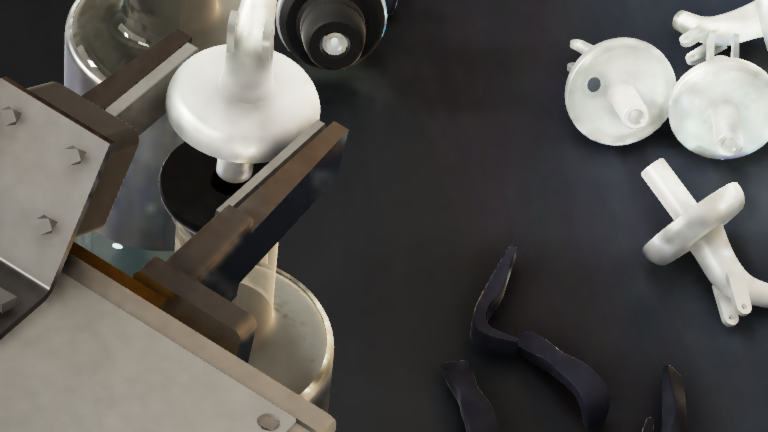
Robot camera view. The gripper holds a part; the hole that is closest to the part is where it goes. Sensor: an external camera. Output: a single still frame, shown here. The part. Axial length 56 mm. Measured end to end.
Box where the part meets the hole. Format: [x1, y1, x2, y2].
[170, 70, 310, 210]
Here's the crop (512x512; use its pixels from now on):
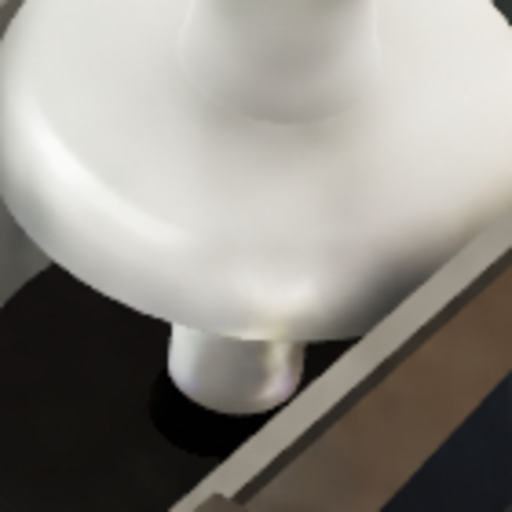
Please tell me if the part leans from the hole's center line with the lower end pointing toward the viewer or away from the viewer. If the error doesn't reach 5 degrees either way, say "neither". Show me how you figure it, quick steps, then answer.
Lower end at [234, 372]
30 mm back along its center line: [283, 18]
If it were straight, that would be at [256, 34]
The difference has a component of 17.8 px away from the viewer
At about 11.44 px/mm, that's 17.8 / 11.44 = 1.6 mm
Its back end leans asin(1.6 / 30) = 3° that way, so its lower end points toward the viewer
Answer: neither
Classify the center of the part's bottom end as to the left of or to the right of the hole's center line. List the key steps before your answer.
Lower end at [234, 372], hole at [221, 405]
Gap along the axis ≈ 3.3 mm
Pushed straight in, it lands at [231, 408]
Its miss has a component of 10.0 px to the right
Scale that way ≈ 15.8 px/mm
Offset = 10.0 / 15.8 = 0.6 mm
Answer: Right
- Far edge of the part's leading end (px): [236, 327]
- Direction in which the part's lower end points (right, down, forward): [-0.13, 0.71, 0.69]
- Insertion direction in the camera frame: [-0.08, 0.68, 0.73]
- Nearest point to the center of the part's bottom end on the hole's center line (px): [224, 369]
